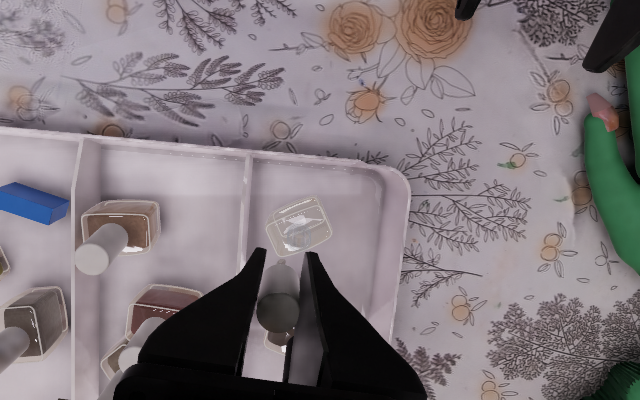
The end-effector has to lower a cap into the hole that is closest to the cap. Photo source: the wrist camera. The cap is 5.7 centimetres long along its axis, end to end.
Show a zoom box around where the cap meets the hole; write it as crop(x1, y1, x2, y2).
crop(230, 210, 330, 310)
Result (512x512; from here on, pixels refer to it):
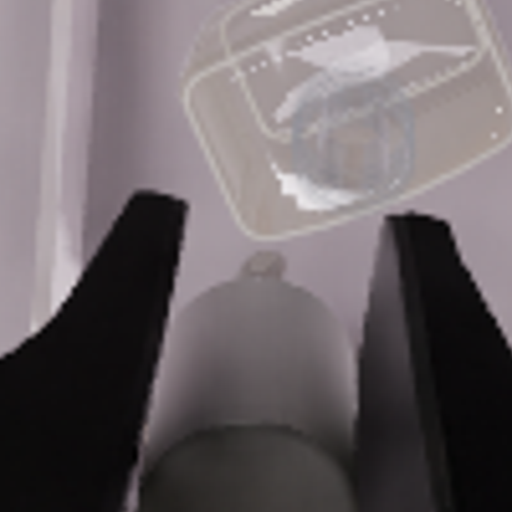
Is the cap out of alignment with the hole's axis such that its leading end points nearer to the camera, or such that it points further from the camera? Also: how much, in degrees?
further, 1 degree
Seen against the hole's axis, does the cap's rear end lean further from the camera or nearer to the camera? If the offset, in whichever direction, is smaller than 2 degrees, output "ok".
ok
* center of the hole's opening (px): (353,160)
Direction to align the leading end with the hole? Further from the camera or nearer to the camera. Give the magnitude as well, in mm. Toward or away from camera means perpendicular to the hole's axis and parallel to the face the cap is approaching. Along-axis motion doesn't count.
nearer, 8.3 mm
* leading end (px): (261,260)
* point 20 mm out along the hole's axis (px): (353,229)
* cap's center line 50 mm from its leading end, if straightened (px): (238,492)
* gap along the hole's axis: 4.5 mm
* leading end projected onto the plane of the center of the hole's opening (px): (263,244)
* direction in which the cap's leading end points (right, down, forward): [-0.06, -0.20, 0.98]
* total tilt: 1 degree
